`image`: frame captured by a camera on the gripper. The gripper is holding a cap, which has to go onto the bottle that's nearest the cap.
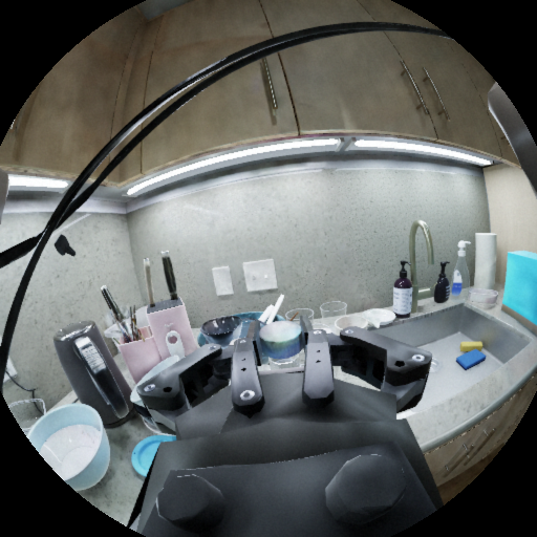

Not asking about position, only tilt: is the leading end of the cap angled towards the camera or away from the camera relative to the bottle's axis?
Away
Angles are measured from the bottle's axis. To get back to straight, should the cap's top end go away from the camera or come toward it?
Away
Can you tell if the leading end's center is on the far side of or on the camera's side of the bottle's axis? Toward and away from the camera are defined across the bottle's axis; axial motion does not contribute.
Camera's side
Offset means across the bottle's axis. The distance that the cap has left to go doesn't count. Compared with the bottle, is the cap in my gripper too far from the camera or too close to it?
It's too close to the camera.
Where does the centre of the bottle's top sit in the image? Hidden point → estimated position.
(283, 355)
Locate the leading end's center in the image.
(282, 346)
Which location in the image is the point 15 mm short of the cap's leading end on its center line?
(280, 330)
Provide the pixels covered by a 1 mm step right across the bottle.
1.1
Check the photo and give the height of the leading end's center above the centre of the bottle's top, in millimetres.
19.2 mm
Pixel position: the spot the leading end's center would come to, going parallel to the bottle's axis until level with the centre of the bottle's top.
(285, 365)
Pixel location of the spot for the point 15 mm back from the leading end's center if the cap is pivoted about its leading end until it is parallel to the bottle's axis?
(280, 330)
